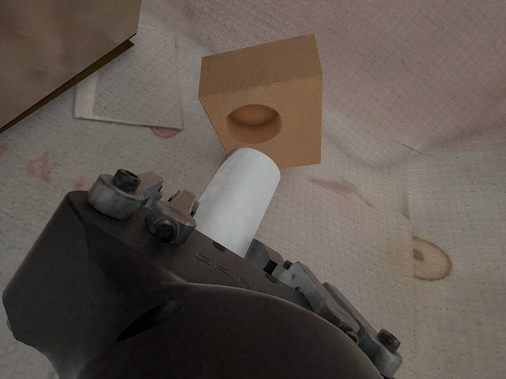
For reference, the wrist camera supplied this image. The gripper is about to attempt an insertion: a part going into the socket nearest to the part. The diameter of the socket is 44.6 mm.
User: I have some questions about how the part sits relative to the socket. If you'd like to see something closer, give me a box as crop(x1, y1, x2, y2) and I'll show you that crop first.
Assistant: crop(100, 50, 360, 310)
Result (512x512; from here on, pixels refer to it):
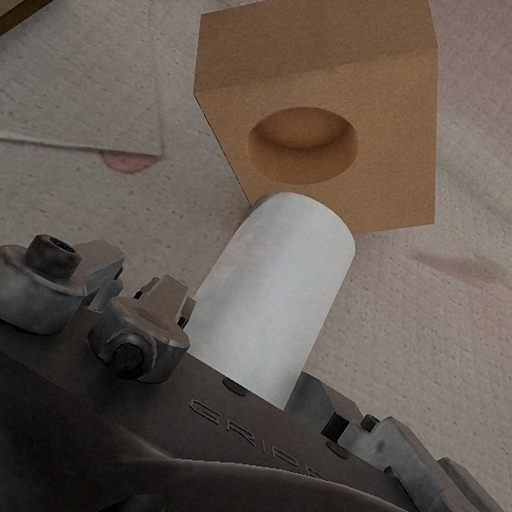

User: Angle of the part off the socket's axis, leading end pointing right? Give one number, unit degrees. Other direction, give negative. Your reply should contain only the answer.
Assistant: +24.2

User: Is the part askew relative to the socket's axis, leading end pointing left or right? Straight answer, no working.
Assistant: right

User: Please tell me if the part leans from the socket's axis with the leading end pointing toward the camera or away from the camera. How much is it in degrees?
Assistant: away, 7.8°

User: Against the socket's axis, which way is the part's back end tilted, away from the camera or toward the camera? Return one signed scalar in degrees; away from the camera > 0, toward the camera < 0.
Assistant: -7.8

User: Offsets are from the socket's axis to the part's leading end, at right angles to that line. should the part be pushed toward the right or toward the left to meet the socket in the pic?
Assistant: toward the right

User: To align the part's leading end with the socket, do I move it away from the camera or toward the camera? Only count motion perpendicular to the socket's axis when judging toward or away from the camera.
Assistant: toward

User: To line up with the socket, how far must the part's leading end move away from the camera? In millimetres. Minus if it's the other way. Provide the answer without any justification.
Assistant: -6
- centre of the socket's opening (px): [302, 149]
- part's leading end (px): [302, 234]
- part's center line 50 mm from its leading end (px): [241, 344]
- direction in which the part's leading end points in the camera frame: [0.39, -0.75, 0.53]
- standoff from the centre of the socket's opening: 36 mm
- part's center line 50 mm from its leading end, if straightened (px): [305, 363]
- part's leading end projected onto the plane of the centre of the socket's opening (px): [299, 159]
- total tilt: 25.3°
